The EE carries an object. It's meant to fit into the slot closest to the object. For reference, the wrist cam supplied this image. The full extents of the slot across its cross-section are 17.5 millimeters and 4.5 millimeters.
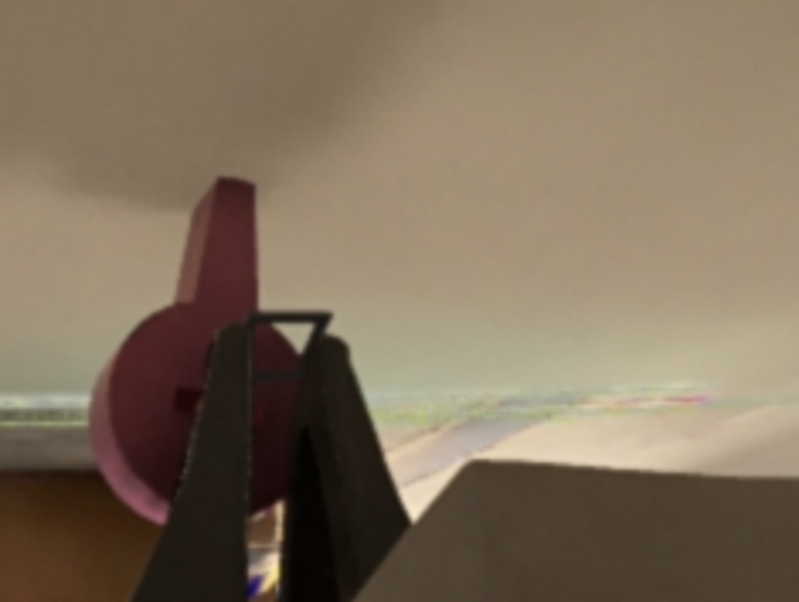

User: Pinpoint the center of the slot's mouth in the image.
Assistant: x=219, y=405
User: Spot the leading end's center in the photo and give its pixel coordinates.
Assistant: x=264, y=378
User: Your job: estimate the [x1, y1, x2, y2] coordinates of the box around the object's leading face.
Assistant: [225, 374, 303, 381]
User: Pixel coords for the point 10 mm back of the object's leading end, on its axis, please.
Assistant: x=277, y=346
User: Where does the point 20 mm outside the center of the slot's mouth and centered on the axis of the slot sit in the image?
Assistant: x=264, y=375
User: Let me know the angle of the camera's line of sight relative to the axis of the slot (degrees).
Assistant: 26
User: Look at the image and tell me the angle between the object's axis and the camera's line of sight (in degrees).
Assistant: 35
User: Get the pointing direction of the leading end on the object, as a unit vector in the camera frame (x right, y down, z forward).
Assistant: [-0.23, 0.57, 0.79]
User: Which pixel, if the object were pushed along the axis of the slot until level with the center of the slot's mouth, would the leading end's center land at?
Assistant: x=240, y=394
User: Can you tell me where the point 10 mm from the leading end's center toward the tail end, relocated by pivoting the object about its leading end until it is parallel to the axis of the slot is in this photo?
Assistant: x=289, y=361
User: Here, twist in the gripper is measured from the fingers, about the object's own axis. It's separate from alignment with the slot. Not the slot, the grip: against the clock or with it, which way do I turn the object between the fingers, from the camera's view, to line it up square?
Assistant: with
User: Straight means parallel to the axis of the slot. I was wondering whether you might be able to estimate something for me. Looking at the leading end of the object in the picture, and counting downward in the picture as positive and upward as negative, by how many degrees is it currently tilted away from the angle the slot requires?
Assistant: +15°
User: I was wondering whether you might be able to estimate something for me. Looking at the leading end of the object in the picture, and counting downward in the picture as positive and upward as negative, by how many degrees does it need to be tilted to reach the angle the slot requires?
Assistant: -15°
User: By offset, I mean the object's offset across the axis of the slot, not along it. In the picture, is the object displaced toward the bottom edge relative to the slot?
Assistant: No
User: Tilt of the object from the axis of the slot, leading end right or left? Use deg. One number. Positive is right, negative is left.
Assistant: 11
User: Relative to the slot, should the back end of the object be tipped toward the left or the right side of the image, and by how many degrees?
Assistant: Toward the right side, 11 degrees
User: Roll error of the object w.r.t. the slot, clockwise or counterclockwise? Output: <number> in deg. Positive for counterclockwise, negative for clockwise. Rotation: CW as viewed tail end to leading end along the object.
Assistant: 8
